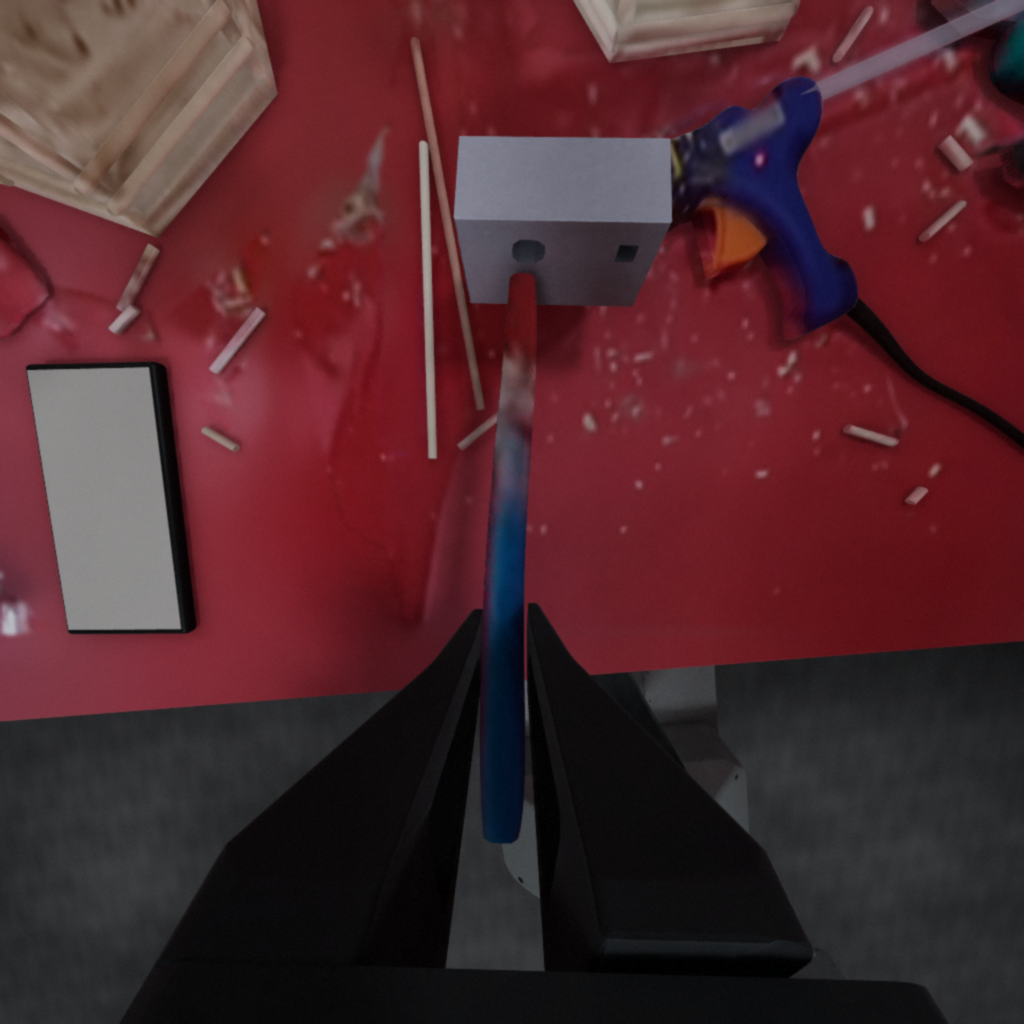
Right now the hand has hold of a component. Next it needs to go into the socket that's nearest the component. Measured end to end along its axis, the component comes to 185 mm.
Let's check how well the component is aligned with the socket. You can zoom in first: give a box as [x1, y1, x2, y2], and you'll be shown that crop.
[410, 240, 610, 440]
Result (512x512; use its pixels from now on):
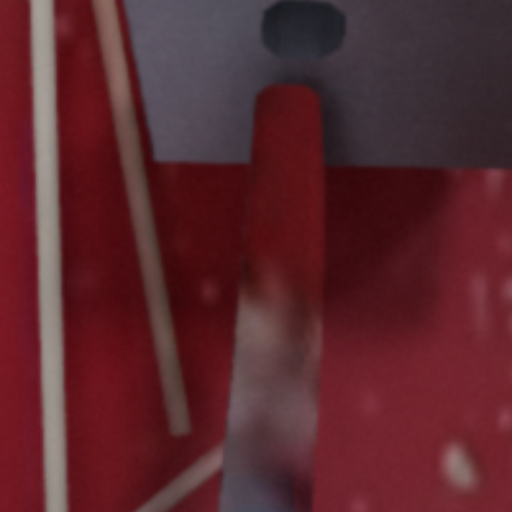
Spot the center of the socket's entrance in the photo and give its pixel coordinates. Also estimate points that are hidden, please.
[303, 31]
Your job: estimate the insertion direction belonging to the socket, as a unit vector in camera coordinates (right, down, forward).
[0.04, -0.99, 0.12]
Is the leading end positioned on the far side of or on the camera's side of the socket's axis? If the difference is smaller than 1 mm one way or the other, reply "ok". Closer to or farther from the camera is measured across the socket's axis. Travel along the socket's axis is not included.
Far side
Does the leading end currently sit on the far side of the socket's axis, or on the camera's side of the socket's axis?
Far side
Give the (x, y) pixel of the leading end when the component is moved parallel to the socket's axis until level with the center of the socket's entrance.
[288, 71]
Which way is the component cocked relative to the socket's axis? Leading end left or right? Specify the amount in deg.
Right, 0.1°
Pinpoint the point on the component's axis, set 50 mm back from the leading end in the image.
[273, 434]
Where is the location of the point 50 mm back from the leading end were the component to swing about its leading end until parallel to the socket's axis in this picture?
[274, 434]
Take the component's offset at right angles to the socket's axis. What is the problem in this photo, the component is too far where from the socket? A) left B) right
A
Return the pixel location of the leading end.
[287, 106]
